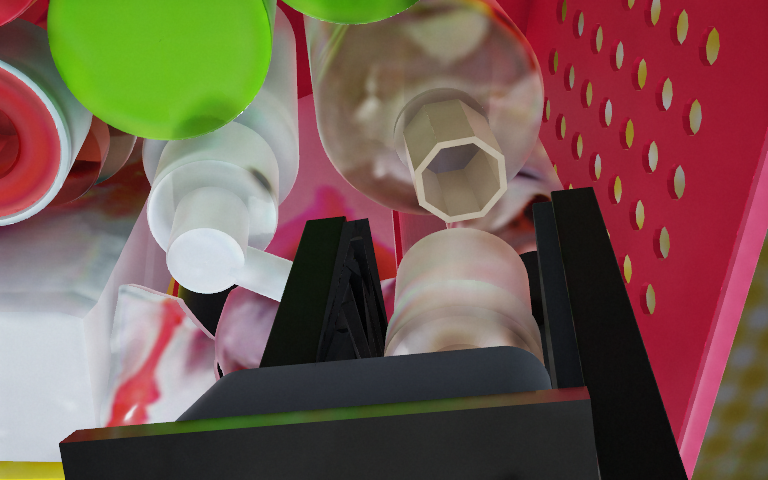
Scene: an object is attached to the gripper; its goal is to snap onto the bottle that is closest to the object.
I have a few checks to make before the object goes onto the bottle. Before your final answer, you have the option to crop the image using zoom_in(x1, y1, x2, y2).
zoom_in(330, 50, 630, 350)
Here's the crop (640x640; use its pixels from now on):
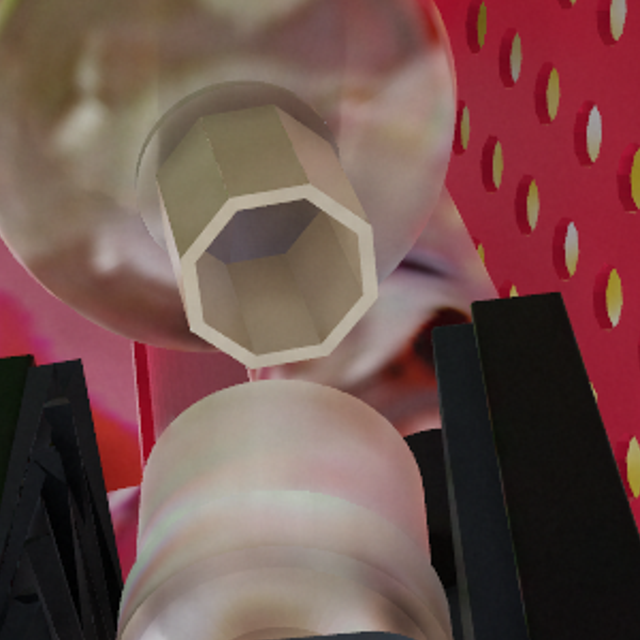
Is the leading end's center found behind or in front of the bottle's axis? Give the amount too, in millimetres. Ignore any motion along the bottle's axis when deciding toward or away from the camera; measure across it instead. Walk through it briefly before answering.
Leading end at [281, 503], bottle at [280, 280]
Gap along the axis ≈ 31.9 mm
Pushed straight on, it lands at [227, 329]
Its miss has a component of 28.8 px away from the viewer
Scale that way ≈ 9.07 px/mm
Offset = 28.8 / 9.07 = 3.2 mm
Final answer: 3.2 mm behind
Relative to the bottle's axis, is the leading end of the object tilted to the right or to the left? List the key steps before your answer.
Leading end at [281, 503]
10 mm back along its center line: [278, 570]
If it were straight, that would be at [302, 570]
The difference has a component of 22.7 px to the left
At about 12.65 px/mm, that's 22.7 / 12.65 = 1.8 mm
Its back end leans asin(1.8 / 10) = 10° that way, so its leading end points to the right
Final answer: right
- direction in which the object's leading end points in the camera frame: [0.10, -0.49, 0.86]
